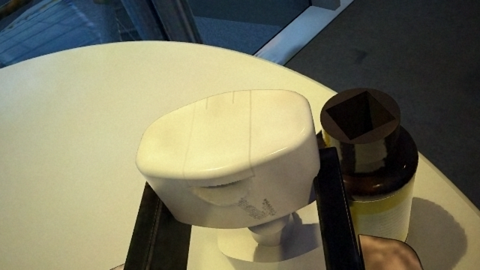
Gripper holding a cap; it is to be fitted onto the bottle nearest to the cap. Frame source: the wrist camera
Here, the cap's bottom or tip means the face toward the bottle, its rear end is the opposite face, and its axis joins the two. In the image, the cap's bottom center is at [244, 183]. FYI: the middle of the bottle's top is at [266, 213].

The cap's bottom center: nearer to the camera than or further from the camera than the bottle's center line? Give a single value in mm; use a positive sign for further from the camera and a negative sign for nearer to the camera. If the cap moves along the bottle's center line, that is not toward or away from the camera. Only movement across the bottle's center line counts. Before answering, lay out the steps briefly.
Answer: Bottom at [244, 183], bottle at [266, 213]
Gap along the axis ≈ 35.5 mm
Pushed straight on, it lands at [269, 237]
Its miss has a component of 23.3 px nearer to the camera
Scale that way ≈ 2.4 px/mm
Offset = 23.3 / 2.4 = 9.7 mm
=> -9.7
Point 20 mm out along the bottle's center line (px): [253, 184]
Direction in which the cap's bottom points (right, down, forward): [0.28, 0.70, 0.66]
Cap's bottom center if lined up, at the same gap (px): [242, 157]
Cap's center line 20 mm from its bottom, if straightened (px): [224, 140]
